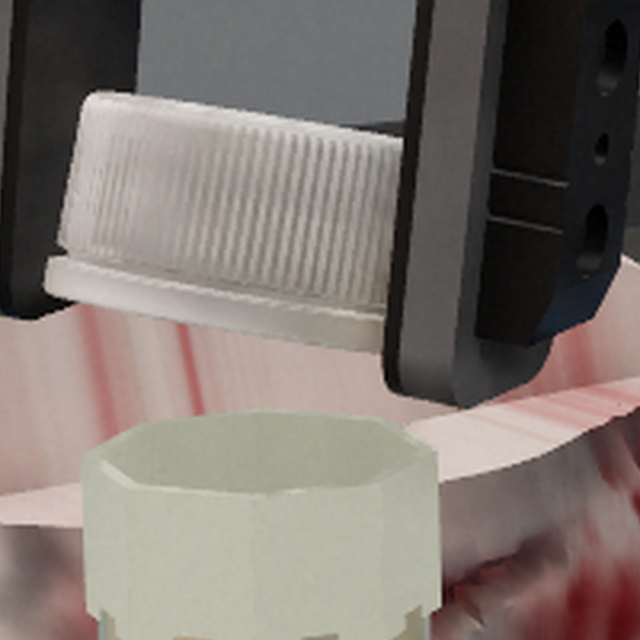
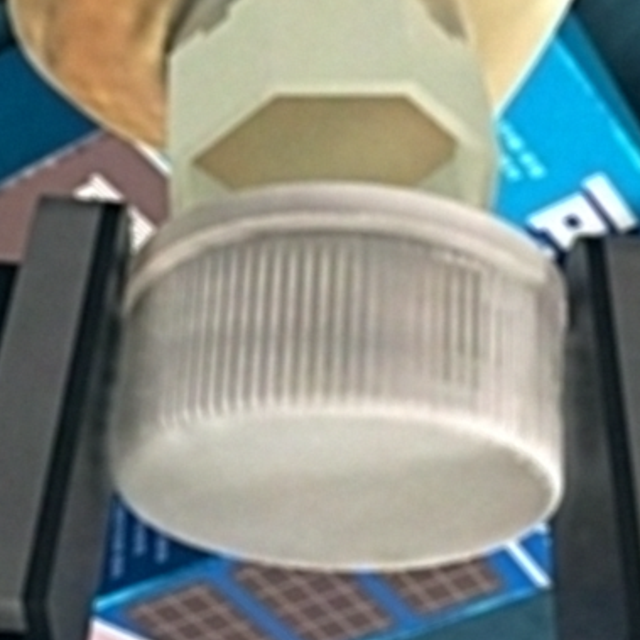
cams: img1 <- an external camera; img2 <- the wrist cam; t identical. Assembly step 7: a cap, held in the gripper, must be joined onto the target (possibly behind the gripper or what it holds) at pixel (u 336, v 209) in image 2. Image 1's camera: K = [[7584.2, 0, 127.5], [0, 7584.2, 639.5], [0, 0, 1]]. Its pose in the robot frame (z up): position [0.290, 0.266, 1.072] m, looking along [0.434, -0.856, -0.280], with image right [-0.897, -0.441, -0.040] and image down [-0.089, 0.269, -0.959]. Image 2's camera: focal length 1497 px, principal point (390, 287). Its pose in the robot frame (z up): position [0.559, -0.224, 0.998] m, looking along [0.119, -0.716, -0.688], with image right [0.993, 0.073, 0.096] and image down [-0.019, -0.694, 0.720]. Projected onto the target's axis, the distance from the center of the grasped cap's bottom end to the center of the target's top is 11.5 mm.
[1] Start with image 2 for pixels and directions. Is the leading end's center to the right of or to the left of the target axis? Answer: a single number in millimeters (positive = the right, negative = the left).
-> 0
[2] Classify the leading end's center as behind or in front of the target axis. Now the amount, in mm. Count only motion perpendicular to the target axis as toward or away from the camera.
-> 0 mm
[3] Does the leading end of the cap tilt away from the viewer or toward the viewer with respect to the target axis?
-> Toward
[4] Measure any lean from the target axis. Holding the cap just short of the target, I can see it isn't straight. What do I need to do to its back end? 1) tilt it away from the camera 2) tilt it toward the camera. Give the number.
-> 2
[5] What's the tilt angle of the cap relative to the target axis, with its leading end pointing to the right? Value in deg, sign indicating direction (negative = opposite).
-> +7
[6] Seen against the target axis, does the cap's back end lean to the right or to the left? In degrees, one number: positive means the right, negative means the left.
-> -7
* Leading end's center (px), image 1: (250, 325)
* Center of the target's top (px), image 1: (256, 451)
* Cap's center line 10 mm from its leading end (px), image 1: (269, 212)
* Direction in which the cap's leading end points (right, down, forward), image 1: [-0.16, 0.98, 0.09]
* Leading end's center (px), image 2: (345, 300)
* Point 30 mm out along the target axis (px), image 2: (364, 481)
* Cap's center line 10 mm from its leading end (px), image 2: (340, 409)
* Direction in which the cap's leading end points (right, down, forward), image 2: [0.02, -0.87, 0.49]
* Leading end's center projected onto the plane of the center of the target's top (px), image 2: (335, 207)
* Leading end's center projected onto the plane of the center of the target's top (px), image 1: (255, 452)
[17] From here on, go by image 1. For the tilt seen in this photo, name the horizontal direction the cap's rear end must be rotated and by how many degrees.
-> Left, 12°
